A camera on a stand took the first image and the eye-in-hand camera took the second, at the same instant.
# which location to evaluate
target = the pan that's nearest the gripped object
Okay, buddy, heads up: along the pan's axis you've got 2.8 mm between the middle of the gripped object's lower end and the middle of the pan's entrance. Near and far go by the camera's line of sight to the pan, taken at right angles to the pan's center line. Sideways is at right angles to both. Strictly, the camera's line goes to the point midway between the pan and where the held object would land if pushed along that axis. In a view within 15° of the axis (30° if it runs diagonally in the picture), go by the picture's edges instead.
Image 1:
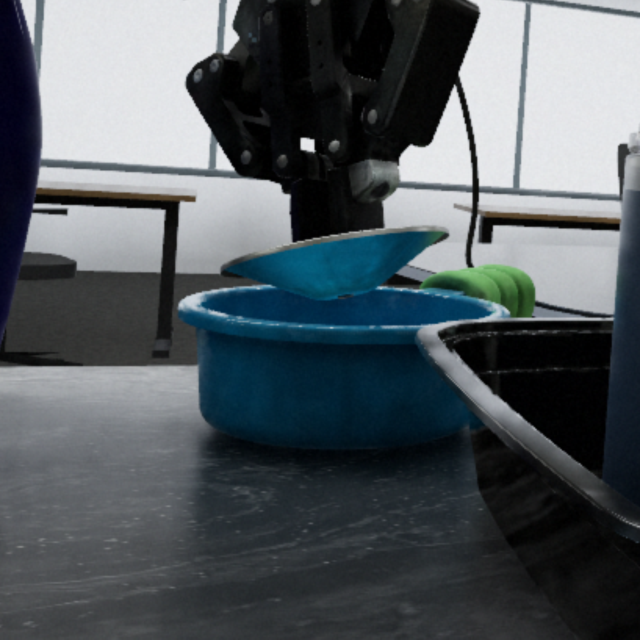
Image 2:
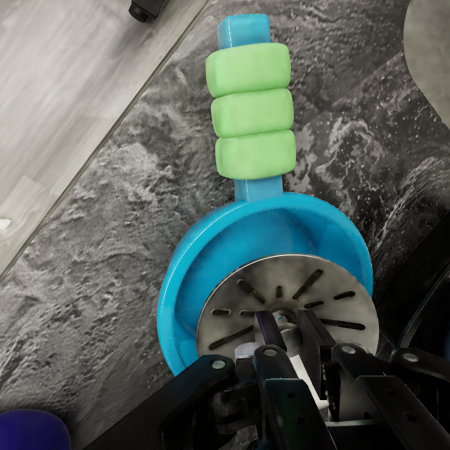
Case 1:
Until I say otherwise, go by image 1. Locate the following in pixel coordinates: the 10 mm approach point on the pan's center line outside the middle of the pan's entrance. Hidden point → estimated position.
(354, 277)
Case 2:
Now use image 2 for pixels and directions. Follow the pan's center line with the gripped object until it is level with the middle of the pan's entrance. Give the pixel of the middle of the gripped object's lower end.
(278, 317)
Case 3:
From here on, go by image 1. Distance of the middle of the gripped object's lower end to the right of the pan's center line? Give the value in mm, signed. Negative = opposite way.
-2
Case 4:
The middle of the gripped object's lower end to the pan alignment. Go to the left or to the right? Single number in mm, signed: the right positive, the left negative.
2
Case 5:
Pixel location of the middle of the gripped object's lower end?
(346, 297)
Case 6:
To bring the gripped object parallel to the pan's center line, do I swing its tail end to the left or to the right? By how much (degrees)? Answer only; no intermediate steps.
right, 13°
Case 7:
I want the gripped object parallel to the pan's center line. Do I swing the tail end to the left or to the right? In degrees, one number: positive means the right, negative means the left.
13
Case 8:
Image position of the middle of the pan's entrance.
(352, 303)
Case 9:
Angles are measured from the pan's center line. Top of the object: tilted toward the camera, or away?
Away
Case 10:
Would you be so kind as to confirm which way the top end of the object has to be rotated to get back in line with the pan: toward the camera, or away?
Toward
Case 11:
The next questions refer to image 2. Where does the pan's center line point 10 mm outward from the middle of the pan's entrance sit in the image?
(286, 319)
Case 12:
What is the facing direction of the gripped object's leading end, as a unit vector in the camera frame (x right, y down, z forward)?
[-0.01, -0.25, 0.97]
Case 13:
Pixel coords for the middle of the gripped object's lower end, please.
(280, 319)
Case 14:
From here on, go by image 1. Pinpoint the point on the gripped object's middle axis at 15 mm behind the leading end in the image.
(339, 258)
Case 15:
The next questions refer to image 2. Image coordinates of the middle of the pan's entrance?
(277, 309)
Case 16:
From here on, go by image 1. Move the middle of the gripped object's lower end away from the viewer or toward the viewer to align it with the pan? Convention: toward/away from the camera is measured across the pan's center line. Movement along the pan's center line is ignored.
away
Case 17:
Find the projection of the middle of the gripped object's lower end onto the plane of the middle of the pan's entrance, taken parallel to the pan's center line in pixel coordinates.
(345, 304)
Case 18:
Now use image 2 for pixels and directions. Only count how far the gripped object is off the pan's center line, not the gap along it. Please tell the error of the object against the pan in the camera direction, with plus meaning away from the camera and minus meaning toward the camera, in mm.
+4 mm
